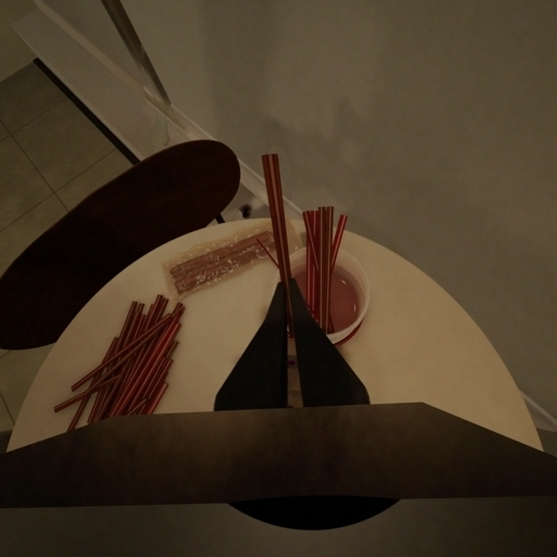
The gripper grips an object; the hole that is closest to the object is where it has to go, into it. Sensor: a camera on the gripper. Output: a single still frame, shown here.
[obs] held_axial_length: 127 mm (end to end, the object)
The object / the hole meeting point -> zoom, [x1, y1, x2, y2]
[250, 280, 350, 380]
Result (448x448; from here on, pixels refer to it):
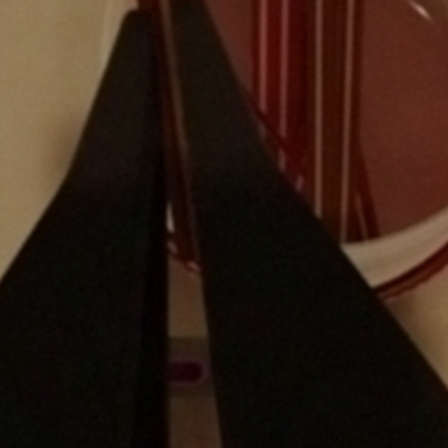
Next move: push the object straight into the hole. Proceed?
Not yet. Swing the object's rear end 4° closer to the camera, pivoting on its leading end. Shift the object 6.9 mm left and 8.4 mm closer to the camera. Then guide it straight in.
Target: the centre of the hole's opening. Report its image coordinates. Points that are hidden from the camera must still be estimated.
(178, 372)
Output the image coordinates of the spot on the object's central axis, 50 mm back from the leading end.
(168, 52)
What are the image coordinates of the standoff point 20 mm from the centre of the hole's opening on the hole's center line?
(165, 321)
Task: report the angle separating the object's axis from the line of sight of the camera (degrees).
31°
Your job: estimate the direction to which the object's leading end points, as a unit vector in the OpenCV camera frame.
[0.11, 0.68, 0.72]
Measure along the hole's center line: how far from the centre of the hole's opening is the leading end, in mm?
21.9 mm
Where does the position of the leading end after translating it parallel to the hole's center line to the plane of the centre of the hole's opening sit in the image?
(207, 316)
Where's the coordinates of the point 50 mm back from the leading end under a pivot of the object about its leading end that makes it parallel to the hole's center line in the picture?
(161, 74)
